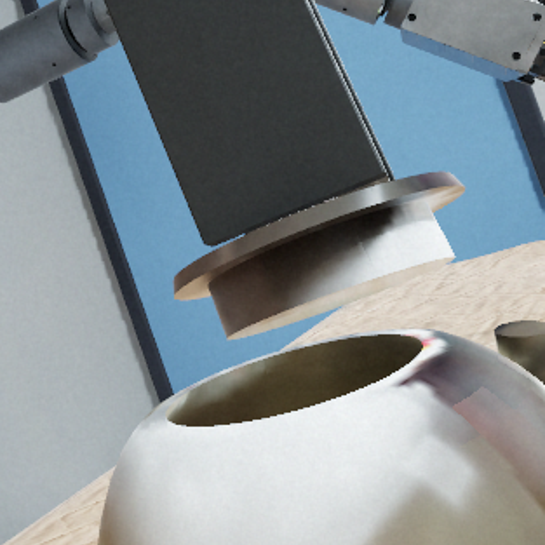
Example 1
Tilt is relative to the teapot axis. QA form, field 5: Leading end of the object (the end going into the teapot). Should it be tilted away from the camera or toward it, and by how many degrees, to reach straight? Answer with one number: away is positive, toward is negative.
13°

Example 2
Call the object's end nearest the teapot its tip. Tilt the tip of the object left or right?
Left

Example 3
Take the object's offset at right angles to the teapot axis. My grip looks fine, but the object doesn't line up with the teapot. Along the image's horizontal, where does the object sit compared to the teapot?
To the right of it.
